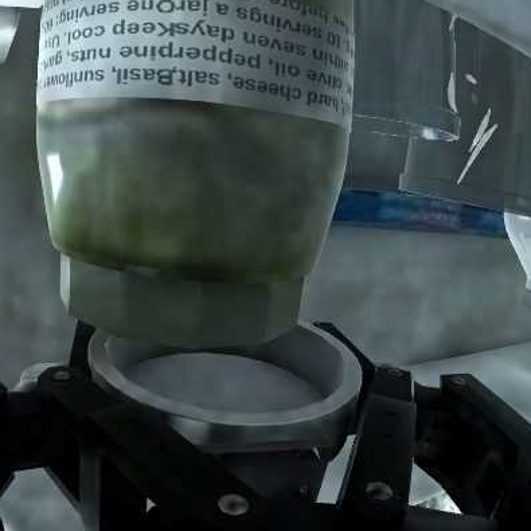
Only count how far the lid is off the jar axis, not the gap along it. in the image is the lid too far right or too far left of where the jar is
too far right

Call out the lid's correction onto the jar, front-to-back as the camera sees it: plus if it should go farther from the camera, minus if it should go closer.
+11 mm

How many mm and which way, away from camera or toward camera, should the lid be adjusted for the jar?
11 mm away from the camera.

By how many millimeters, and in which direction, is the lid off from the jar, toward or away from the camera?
11 mm toward the camera
